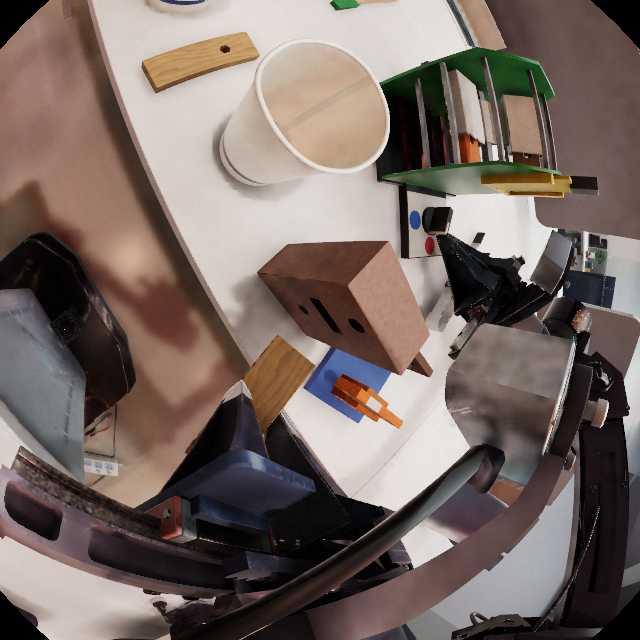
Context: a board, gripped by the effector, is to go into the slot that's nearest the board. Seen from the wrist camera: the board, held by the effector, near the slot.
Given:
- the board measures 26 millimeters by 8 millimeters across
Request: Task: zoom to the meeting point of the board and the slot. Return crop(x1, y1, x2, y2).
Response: crop(230, 260, 390, 420)
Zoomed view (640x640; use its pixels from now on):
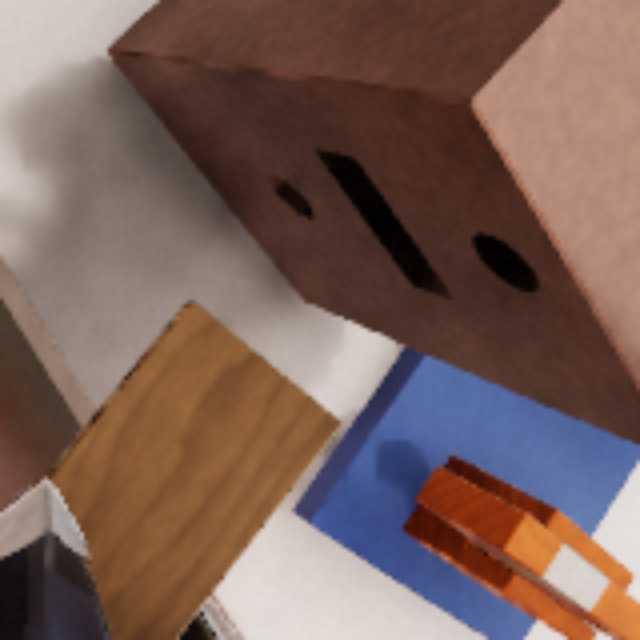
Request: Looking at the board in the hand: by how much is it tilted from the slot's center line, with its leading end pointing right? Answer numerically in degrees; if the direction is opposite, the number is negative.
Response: -4.2
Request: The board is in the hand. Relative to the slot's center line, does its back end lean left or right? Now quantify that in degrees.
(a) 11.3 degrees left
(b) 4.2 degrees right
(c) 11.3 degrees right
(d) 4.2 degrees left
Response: b
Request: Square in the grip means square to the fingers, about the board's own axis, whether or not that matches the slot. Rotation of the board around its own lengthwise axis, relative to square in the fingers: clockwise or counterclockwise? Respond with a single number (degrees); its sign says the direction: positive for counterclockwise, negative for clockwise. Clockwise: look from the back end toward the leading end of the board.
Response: 26.5
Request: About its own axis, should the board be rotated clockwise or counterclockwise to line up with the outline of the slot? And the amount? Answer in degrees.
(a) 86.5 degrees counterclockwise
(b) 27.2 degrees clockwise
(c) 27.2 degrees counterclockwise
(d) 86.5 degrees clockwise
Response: b
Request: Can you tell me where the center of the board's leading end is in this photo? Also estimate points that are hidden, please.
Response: [262, 362]
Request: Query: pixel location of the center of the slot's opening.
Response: [385, 226]
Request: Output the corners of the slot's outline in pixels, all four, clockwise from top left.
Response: [312, 147], [355, 157], [455, 301], [411, 285]
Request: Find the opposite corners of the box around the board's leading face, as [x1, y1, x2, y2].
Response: [184, 297, 344, 422]
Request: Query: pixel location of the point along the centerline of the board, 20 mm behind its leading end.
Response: [170, 479]
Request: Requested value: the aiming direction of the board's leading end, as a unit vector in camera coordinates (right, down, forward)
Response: [0.59, -0.75, 0.29]
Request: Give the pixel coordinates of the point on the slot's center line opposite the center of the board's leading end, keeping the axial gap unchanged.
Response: [262, 361]
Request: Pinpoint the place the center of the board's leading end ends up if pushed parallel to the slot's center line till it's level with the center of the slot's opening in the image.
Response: [385, 228]
